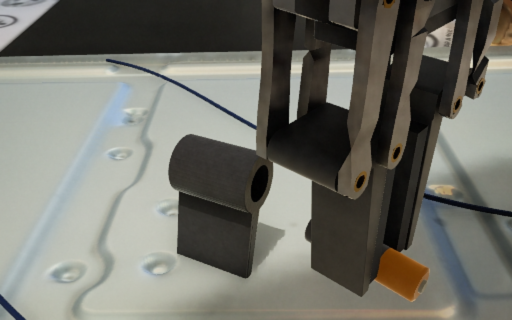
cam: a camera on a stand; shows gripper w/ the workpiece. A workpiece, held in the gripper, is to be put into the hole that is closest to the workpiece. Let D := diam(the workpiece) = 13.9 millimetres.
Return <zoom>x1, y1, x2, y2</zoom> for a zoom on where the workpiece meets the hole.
<zoom>210, 80, 450, 320</zoom>
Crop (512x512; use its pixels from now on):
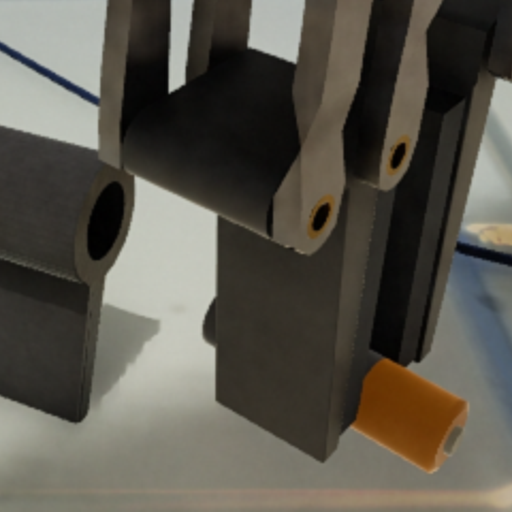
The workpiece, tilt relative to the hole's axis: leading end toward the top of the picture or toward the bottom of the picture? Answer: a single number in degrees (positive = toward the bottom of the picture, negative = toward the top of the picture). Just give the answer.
-11
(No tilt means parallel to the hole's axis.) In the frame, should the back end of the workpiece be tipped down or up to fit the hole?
up
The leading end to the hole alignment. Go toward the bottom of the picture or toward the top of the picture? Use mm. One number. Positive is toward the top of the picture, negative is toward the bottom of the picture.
10.4
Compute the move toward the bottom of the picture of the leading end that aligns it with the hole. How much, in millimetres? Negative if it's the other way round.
-10.4
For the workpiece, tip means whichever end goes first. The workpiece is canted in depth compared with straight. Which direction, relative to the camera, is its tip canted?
Away from the camera
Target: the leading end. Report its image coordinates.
[220, 309]
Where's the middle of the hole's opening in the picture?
[106, 221]
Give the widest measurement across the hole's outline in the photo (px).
82
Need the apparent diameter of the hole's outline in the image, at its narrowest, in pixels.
32
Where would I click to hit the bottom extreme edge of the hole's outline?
[94, 260]
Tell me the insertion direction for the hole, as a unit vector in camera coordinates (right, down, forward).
[-0.88, -0.23, 0.41]
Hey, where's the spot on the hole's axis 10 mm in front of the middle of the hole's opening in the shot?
[150, 233]
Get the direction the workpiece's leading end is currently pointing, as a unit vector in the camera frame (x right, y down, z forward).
[-0.75, -0.39, 0.54]
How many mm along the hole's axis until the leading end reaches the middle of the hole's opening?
27.8 mm
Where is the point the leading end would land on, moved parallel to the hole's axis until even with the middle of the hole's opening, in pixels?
[94, 270]
